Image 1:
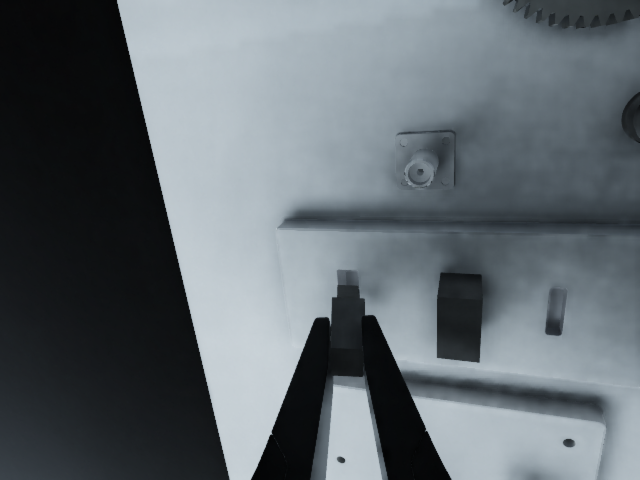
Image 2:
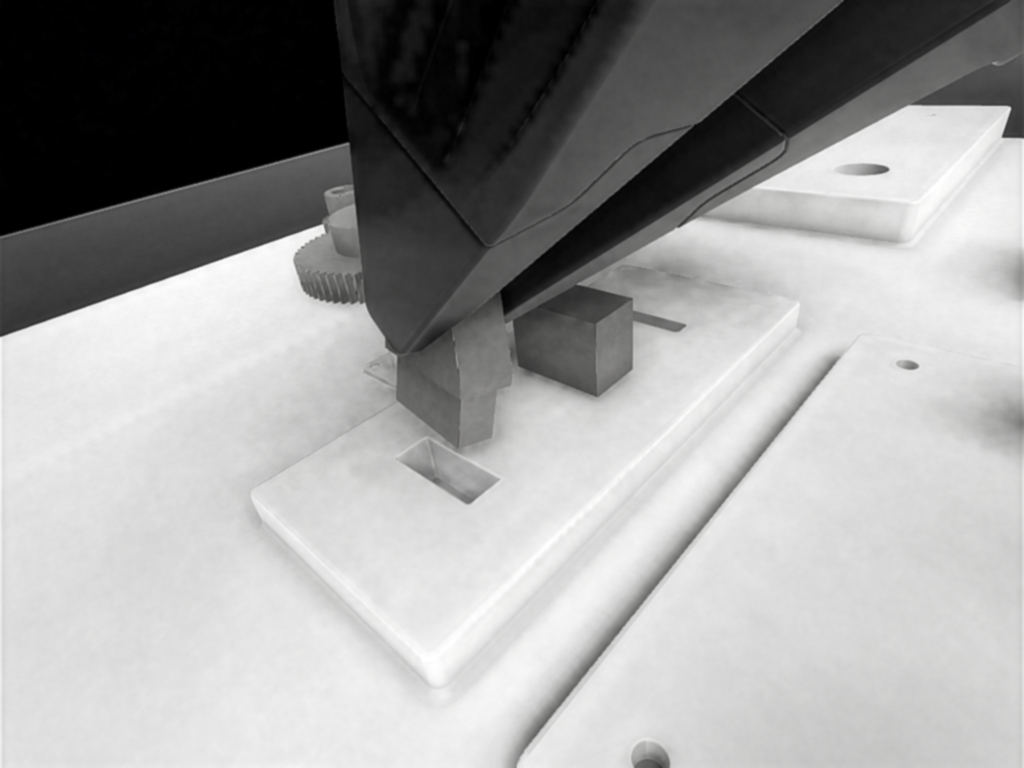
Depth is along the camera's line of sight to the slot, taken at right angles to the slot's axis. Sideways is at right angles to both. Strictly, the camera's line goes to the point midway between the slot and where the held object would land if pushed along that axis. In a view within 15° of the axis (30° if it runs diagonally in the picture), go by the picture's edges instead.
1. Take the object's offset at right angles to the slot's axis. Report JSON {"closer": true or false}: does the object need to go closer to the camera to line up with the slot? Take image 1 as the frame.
{"closer": false}
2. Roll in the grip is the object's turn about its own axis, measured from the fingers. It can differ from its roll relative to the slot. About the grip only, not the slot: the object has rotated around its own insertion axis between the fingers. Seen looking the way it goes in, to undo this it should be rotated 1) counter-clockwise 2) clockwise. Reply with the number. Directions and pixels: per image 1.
1
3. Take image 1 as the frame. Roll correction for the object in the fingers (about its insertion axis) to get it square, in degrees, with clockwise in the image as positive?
-6°
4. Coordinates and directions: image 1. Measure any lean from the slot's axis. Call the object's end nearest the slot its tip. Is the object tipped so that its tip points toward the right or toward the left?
Its tip points toward the left.
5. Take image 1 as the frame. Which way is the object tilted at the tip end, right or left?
Left
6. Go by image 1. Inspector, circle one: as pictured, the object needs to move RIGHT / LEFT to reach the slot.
Left
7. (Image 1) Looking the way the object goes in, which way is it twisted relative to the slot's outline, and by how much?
Clockwise, 7°
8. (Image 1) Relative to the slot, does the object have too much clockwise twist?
Yes.
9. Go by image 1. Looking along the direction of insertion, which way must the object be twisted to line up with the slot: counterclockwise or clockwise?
counterclockwise
